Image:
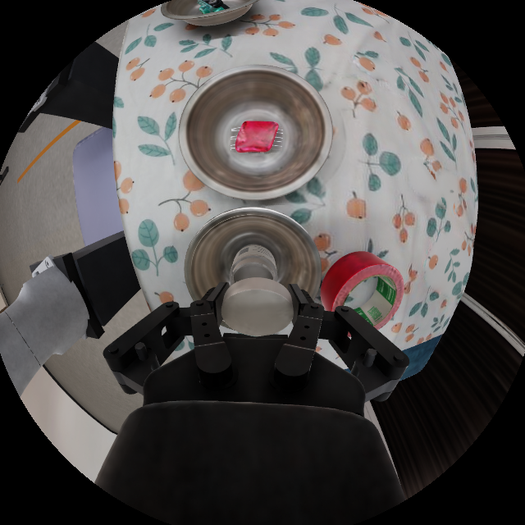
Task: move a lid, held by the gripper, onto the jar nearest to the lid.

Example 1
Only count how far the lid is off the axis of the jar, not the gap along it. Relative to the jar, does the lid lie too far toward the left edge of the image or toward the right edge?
It lies too far toward the right edge.
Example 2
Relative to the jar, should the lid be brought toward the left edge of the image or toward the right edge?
It should be brought toward the left edge.
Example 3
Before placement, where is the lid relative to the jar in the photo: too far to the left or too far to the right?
It's too far to the right.
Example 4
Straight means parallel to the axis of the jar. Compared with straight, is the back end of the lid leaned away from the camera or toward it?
Away from the camera
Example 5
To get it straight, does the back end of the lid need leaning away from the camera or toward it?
Toward the camera
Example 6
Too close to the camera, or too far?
Too close.
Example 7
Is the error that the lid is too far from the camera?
No
